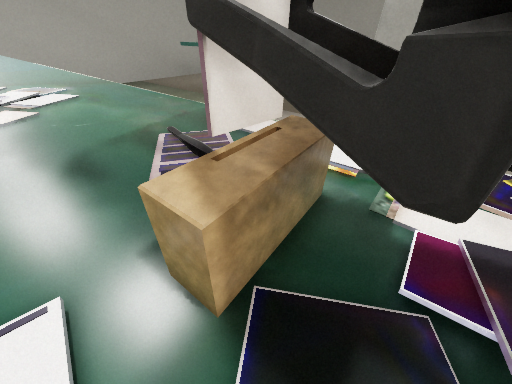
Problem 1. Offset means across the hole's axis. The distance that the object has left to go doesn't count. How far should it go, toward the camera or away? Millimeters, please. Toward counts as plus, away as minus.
+6.6 mm
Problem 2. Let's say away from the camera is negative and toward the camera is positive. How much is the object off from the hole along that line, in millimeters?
-6.6 mm
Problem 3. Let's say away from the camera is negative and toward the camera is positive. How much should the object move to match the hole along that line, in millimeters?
+6.6 mm
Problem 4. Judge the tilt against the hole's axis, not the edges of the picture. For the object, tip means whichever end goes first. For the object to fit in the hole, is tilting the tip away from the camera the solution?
Yes
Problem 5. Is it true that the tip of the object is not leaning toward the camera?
No
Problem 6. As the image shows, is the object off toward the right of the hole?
No
